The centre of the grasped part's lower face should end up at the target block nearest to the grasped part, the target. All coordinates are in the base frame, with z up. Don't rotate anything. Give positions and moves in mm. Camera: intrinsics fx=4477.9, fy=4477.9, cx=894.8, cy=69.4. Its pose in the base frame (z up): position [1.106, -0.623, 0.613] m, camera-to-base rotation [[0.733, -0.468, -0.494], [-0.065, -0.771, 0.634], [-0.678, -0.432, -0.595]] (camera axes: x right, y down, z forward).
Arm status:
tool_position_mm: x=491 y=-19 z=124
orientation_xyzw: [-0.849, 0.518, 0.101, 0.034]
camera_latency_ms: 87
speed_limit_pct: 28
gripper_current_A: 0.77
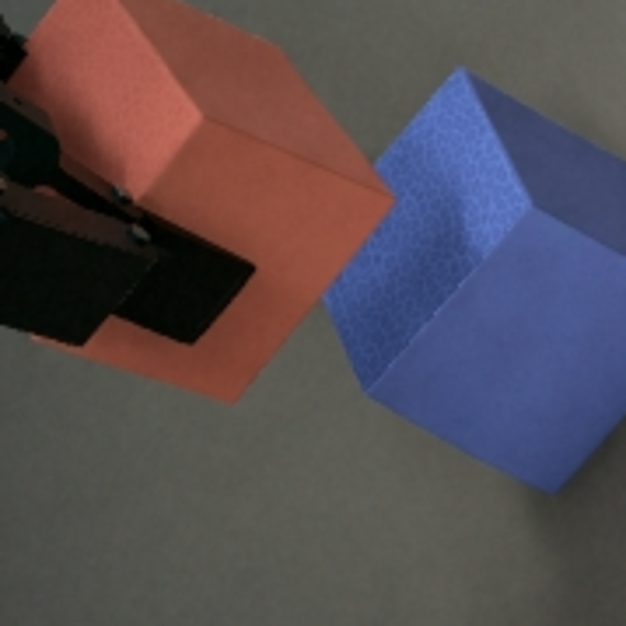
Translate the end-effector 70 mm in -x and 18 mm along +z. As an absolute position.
x=421 y=-19 z=142
